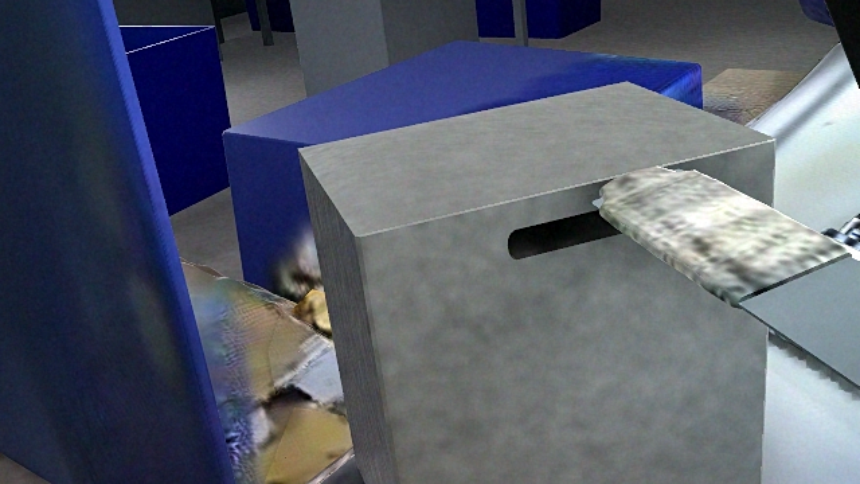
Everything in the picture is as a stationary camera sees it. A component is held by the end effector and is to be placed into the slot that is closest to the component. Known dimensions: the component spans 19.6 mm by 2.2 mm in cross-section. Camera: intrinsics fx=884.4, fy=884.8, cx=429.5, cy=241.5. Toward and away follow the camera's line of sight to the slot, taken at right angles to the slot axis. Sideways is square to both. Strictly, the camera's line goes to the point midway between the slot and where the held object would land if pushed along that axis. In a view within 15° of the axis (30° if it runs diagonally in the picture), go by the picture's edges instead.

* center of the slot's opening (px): (569, 232)
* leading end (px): (625, 179)
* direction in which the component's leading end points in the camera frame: [-0.31, -0.36, 0.88]
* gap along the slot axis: 0.4 mm
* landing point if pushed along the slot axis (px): (624, 178)
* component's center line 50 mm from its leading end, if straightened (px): (827, 296)
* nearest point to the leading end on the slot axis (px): (569, 232)
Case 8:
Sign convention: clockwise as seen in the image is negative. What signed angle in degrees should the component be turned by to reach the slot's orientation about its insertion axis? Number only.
-7.6
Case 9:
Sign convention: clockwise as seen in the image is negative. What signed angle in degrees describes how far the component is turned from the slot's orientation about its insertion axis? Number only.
7.6
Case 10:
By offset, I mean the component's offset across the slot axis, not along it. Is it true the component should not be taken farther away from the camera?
Yes
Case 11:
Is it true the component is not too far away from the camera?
No
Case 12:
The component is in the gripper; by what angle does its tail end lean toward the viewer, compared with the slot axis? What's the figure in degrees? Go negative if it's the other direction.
-0.9
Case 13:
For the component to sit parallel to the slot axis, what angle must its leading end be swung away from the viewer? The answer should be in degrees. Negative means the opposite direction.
0.9
